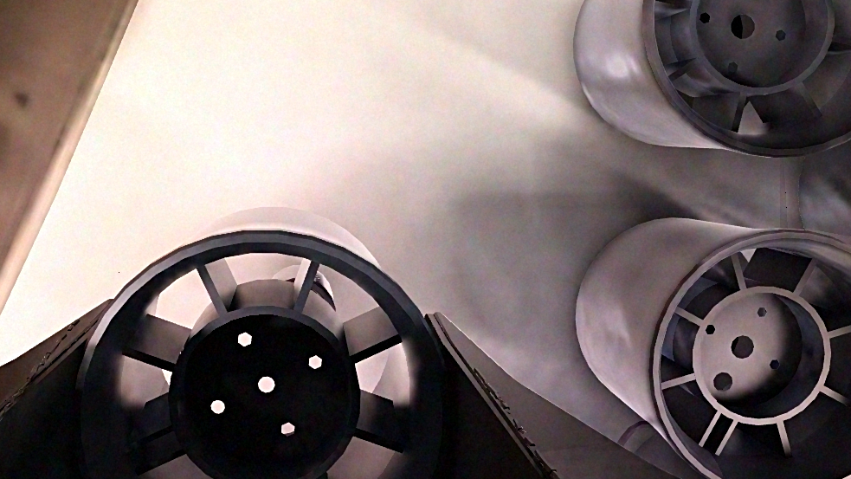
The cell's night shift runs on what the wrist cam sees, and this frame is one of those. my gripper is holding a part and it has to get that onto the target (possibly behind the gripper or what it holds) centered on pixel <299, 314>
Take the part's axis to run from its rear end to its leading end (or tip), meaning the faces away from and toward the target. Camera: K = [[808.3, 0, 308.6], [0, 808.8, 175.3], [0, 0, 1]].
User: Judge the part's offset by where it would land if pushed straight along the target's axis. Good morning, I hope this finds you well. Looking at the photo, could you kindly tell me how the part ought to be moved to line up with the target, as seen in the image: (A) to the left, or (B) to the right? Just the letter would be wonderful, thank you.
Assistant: B

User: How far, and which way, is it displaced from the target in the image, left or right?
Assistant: 6 mm left

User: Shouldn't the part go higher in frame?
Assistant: No

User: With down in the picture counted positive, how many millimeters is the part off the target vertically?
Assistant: -3 mm

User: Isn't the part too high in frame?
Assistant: Yes
